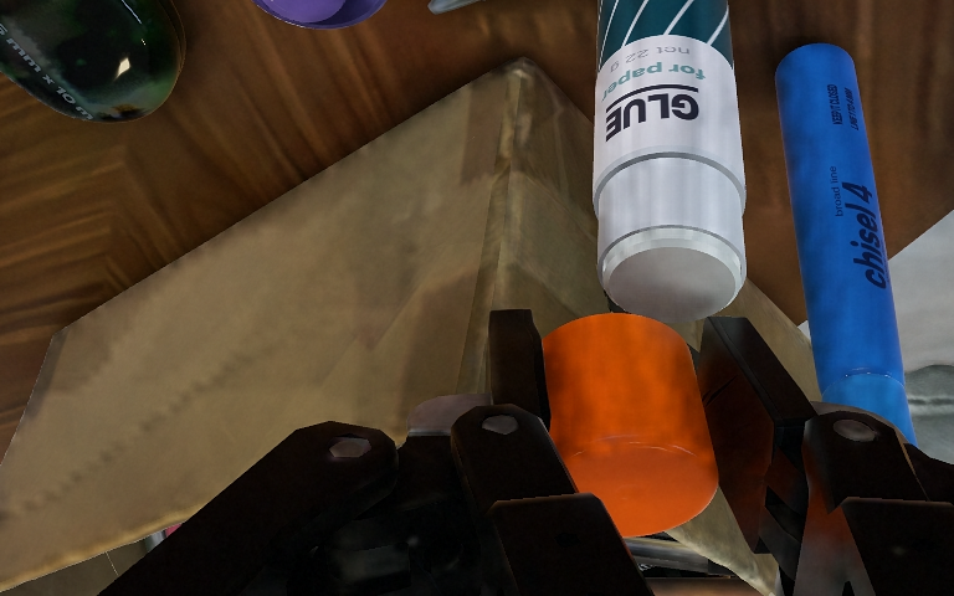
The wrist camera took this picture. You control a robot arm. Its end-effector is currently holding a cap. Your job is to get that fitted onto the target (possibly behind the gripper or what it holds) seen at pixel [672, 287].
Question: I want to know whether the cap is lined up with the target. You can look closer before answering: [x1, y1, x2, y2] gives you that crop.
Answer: [400, 90, 830, 520]
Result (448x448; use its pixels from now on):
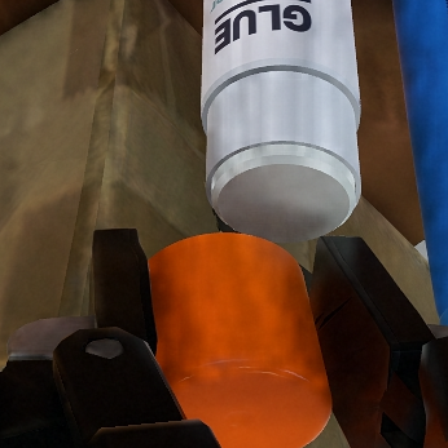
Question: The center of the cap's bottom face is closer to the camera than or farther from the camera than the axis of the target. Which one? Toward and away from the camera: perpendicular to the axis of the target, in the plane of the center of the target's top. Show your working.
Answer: Leading end at [217, 289], target at [284, 205]
Gap along the axis ≈ 10.6 mm
Pushed straight on, it lands at [219, 236]
Its miss has a component of 31.0 px farther from the camera
Scale that way ≈ 3.67 px/mm
Offset = 31.0 / 3.67 = 8.4 mm
Answer: Farther
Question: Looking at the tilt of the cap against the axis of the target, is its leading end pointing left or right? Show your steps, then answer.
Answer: Leading end at [217, 289]
20 mm back along its center line: [231, 390]
If it were straight, that would be at [215, 399]
The difference has a component of 16.2 px right
At about 6.73 px/mm, that's 16.2 / 6.73 = 2.4 mm
Its tail end leans asin(2.4 / 20) = 7° that way, so its leading end points left
Answer: Left
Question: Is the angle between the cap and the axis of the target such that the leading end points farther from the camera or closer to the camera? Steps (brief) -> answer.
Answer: If it were straight, the cap would be seen about 56° from end-on
It's seen about 50° from end-on
Its tail end leans 56 - 50 = 6° closer to the camera, so its leading end points farther from the camera
Answer: Farther
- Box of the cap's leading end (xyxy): [133, 231, 304, 341]
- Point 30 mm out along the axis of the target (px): [287, 370]
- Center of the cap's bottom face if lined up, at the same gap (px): [285, 260]
